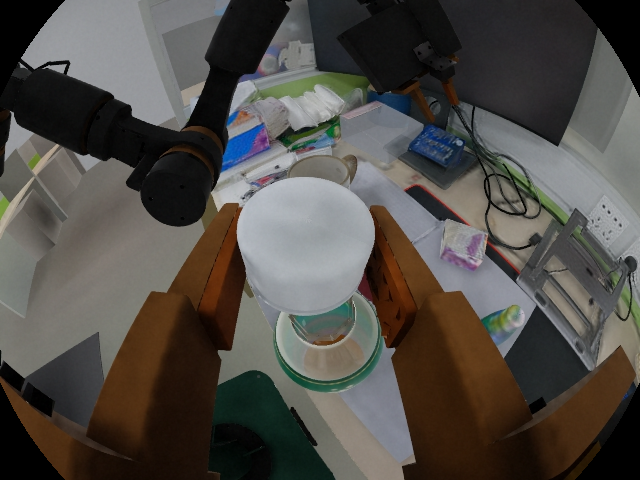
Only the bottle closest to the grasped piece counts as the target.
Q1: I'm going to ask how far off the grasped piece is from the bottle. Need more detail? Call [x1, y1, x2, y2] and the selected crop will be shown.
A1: [220, 160, 420, 360]
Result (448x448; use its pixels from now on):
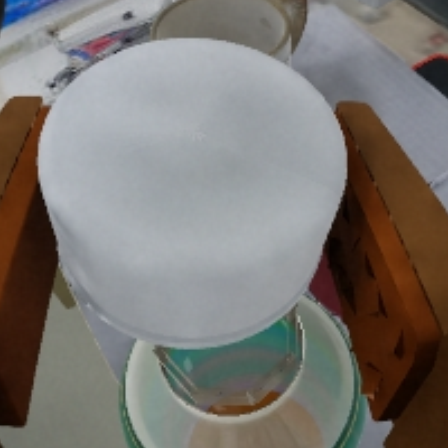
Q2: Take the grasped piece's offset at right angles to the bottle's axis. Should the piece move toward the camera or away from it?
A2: toward
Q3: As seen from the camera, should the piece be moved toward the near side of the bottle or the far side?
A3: near
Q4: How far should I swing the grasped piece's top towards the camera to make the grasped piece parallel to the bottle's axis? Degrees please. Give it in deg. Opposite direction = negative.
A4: -2
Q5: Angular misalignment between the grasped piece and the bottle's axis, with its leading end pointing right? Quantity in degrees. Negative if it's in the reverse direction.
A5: -8
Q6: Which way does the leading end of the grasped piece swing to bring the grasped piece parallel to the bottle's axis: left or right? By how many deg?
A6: Right, 8°
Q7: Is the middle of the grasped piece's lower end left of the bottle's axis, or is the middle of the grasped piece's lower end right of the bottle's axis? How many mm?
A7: Left, 1.5 mm
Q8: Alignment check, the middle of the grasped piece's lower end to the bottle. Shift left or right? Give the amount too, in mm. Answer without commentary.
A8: Right, 1.5 mm
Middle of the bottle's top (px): [225, 327]
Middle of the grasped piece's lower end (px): [189, 224]
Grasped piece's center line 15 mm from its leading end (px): [193, 138]
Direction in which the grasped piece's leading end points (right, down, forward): [-0.07, 0.59, 0.80]
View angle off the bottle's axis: 21°
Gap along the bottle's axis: 31.6 mm
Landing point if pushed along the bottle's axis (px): [215, 324]
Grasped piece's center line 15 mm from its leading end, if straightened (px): [169, 138]
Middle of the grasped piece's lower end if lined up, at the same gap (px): [204, 227]
